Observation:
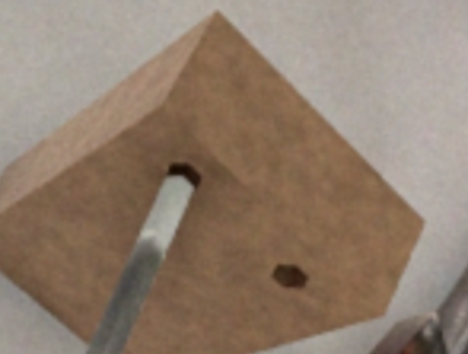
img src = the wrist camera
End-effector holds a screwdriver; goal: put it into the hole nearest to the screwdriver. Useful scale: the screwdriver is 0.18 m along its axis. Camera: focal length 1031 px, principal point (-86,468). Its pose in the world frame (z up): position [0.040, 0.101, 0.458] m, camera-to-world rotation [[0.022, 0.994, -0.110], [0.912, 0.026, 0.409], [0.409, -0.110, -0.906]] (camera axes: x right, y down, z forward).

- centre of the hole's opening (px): (182,176)
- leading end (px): (178,187)
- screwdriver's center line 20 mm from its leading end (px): (147,258)
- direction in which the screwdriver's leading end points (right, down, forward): [0.40, -0.78, 0.47]
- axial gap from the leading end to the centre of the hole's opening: 2.9 mm
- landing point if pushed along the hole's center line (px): (184,176)
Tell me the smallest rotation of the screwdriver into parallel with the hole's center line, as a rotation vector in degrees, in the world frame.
[6, 8, 0]
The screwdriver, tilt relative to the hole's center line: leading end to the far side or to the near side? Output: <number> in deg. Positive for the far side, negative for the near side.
9
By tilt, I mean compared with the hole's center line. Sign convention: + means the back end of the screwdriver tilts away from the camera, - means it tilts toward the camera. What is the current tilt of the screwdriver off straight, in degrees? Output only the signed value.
-9
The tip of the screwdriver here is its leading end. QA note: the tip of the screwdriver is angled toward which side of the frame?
Left
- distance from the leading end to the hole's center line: 0.3 mm
